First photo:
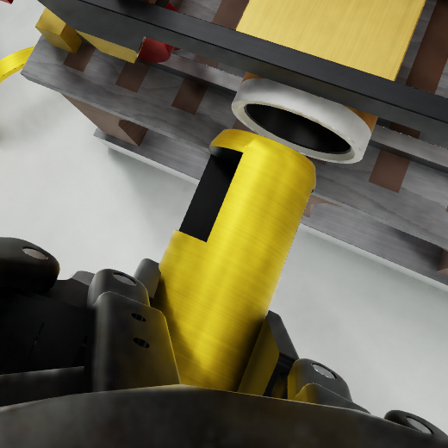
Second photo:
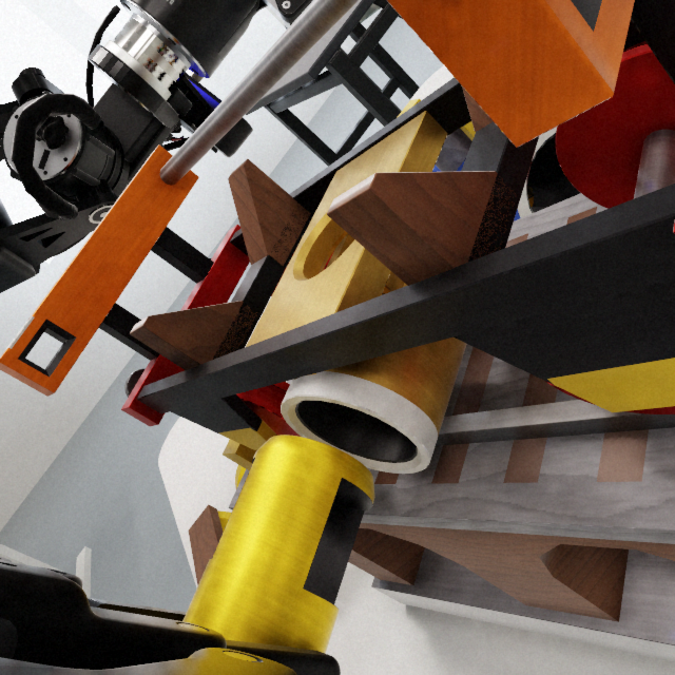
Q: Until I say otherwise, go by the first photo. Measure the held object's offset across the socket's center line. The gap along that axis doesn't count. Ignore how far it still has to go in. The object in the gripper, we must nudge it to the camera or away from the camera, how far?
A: Away from the camera, 3.0 mm.

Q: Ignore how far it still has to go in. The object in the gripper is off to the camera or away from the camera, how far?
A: To the camera, 3.0 mm.

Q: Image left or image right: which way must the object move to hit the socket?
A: Image right
